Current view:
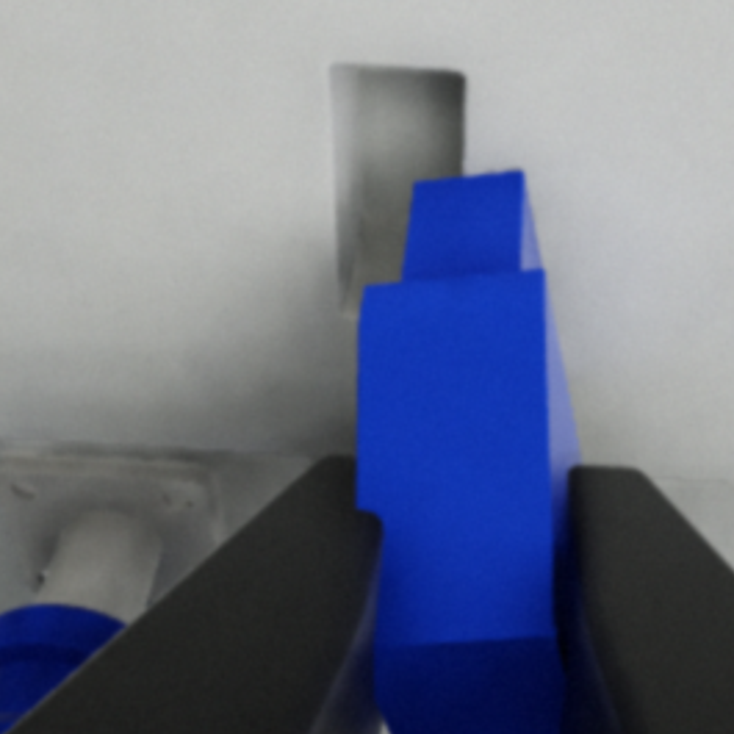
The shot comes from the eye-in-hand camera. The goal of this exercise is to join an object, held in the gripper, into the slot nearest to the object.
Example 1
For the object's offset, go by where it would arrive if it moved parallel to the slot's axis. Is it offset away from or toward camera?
Away
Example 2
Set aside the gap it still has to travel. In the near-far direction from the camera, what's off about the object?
It's too far from the camera.
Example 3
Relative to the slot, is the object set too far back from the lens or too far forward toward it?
Too far back from the lens, 5.5 mm.
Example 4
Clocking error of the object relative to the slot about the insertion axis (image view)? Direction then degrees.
CCW 12 deg
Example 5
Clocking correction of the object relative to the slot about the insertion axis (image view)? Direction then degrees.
CW 12 deg
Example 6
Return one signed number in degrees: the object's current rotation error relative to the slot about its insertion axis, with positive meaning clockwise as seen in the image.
-12
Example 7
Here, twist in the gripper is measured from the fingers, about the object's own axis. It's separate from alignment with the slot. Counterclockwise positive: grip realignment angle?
-12°
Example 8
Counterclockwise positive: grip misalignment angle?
+12°
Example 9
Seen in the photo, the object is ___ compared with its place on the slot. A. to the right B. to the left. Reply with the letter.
A
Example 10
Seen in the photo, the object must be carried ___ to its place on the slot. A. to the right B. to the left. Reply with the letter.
B
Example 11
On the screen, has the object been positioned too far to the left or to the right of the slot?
It has been positioned too far to the right.
